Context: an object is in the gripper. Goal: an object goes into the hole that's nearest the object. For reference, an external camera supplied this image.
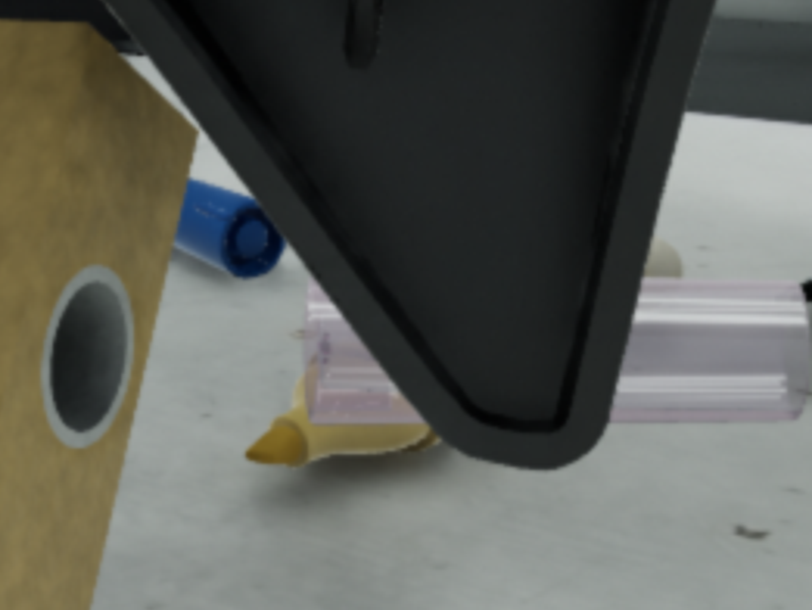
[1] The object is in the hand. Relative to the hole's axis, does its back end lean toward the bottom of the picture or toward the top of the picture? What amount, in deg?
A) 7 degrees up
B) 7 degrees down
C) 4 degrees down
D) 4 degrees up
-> A
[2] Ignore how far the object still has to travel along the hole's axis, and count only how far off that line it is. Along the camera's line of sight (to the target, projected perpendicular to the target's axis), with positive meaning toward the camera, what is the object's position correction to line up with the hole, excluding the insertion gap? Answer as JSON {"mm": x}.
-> {"mm": 4}
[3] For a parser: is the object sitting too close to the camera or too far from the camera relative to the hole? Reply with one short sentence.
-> It is too far from the camera.
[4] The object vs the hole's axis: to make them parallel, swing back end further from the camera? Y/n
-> no
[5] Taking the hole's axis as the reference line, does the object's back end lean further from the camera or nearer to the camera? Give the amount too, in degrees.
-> 16 degrees further
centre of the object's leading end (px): [310, 349]
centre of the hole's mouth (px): [89, 356]
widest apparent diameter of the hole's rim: 152 px
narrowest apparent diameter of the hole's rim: 74 px
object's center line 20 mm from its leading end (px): [546, 350]
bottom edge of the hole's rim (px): [79, 432]
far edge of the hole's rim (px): [125, 360]
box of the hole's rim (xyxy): [50, 281, 126, 432]
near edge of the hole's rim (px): [51, 352]
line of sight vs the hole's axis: 61 degrees
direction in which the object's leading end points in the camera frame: [-0.98, 0.00, 0.19]
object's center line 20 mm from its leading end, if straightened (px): [538, 378]
